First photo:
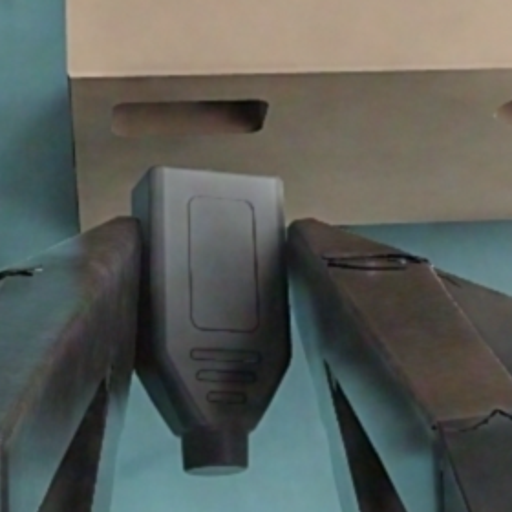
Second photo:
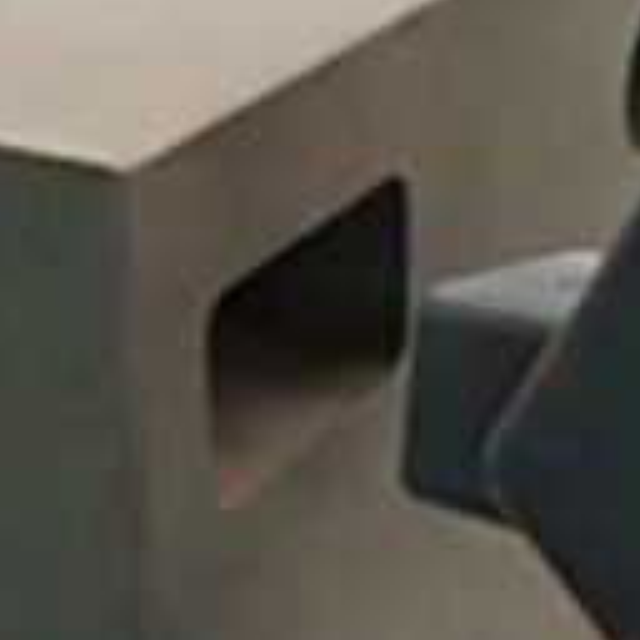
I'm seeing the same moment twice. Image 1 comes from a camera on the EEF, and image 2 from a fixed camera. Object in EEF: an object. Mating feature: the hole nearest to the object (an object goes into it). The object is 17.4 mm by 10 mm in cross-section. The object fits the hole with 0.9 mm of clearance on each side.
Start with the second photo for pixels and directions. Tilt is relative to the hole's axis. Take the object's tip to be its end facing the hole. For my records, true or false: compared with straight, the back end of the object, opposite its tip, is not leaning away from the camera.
True
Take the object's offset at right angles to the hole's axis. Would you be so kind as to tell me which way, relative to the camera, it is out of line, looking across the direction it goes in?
Away from the camera
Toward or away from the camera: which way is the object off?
Away from the camera
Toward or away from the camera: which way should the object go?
Toward the camera
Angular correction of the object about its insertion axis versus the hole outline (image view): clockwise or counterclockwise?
counterclockwise
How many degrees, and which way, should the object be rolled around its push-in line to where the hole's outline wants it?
15° counterclockwise.
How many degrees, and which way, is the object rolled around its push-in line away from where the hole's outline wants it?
15° clockwise.
